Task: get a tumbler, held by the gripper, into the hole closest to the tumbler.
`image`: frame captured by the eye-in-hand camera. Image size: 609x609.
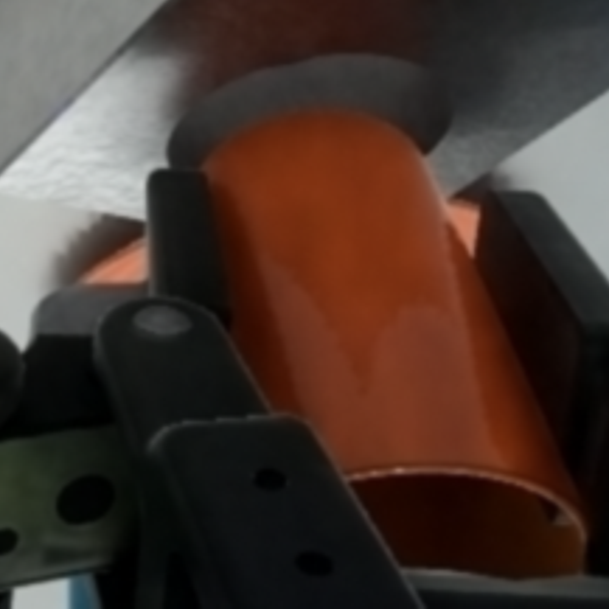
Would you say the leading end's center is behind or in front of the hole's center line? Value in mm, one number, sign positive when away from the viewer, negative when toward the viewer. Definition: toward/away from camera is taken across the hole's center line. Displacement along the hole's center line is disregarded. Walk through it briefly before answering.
Leading end at (307, 193), hole at (309, 136)
Gap along the axis ≈ 6.7 mm
Pushed straight in, it lands at (297, 148)
Its miss has a component of 8.6 px away from the viewer
Scale that way ≈ 3.83 px/mm
Offset = 8.6 / 3.83 = 2.2 mm
Answer: 2.2
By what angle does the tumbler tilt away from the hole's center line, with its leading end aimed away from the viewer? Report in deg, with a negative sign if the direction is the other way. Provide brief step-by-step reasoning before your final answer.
If it were straight, the tumbler would be seen about 63° from end-on
It's seen about 48° from end-on
Its tail end leans 63 - 48 = 15° toward the viewer, so its leading end points away from the viewer
Answer: 15
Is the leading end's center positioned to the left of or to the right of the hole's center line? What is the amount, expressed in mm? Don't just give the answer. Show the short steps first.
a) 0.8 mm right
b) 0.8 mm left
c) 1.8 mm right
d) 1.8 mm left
Leading end at (307, 193), hole at (309, 136)
Gap along the axis ≈ 6.7 mm
Pushed straight in, it lands at (297, 148)
Its miss has a component of 14.1 px to the left
Scale that way ≈ 7.86 px/mm
Offset = 14.1 / 7.86 = 1.8 mm
Answer: d
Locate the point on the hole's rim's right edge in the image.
(454, 106)
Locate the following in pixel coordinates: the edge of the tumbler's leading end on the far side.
(324, 269)
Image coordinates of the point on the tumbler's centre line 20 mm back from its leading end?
(333, 319)
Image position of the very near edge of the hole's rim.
(293, 60)
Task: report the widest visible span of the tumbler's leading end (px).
243
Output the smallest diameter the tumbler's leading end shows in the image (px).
164
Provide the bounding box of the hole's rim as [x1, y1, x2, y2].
[166, 54, 454, 207]
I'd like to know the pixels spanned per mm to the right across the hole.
7.9
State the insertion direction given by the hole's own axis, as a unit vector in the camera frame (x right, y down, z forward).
[-0.11, -0.83, 0.55]
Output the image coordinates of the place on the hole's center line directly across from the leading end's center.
(320, 182)
